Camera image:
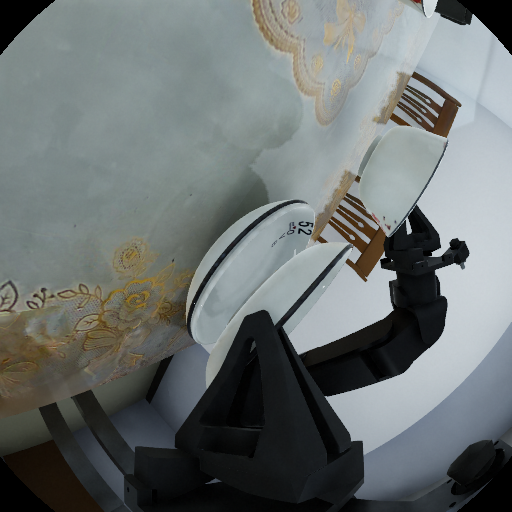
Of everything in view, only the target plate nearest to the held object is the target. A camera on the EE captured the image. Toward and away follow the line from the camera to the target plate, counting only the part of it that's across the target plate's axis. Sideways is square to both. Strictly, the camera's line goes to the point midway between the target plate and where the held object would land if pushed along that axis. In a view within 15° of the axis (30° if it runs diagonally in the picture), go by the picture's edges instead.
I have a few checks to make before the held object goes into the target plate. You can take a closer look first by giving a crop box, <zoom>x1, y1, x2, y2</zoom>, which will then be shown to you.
<zoom>60, 80, 370, 390</zoom>
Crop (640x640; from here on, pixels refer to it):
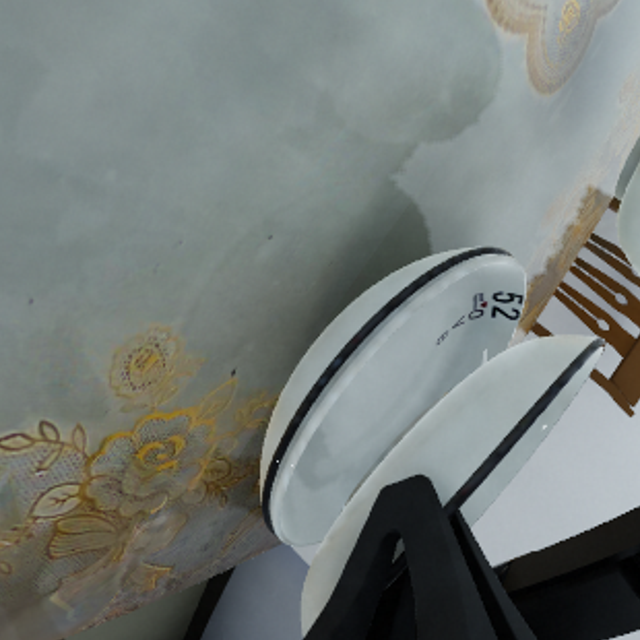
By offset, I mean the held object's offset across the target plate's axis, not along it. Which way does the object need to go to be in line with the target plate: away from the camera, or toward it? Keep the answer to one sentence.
It needs to go away from the camera.
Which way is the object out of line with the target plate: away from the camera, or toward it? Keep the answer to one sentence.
It is out of line toward the camera.
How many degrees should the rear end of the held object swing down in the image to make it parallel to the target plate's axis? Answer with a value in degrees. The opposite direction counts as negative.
-0.3
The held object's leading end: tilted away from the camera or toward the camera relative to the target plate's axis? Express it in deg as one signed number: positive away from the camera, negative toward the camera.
-0.4
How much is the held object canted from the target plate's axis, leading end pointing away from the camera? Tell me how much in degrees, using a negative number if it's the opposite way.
-0.4
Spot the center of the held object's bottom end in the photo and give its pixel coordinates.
[412, 463]
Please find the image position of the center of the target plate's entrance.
[418, 415]
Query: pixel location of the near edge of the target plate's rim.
[369, 358]
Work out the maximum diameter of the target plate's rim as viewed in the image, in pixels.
353 px
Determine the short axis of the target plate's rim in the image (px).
108 px
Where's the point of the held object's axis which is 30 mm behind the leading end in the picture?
[463, 507]
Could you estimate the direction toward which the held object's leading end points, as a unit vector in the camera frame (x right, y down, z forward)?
[-0.72, -0.59, 0.36]
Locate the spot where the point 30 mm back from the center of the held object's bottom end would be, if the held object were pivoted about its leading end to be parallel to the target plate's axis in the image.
[463, 507]
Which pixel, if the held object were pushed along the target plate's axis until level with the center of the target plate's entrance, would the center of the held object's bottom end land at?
[382, 436]
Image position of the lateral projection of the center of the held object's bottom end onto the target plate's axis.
[446, 438]
